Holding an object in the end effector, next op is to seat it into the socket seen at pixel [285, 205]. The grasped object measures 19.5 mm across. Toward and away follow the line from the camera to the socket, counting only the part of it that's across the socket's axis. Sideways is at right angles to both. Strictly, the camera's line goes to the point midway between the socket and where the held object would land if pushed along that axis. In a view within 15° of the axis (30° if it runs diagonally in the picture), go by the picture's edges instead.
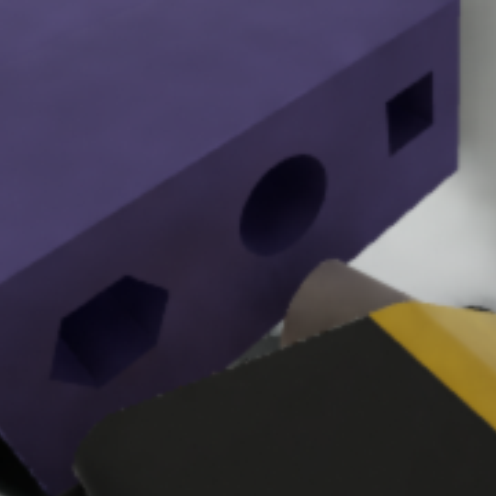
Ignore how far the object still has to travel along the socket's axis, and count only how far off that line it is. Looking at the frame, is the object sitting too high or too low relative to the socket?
Too low
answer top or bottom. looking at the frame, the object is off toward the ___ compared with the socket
bottom
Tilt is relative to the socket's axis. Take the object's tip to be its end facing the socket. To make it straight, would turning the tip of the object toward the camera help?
No
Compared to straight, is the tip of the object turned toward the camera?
Yes
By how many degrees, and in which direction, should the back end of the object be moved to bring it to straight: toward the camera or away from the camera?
9°, toward the camera
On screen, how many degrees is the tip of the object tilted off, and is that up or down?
10°, down
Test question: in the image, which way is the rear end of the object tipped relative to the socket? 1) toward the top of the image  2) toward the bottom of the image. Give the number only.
1
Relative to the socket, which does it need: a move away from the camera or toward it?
toward
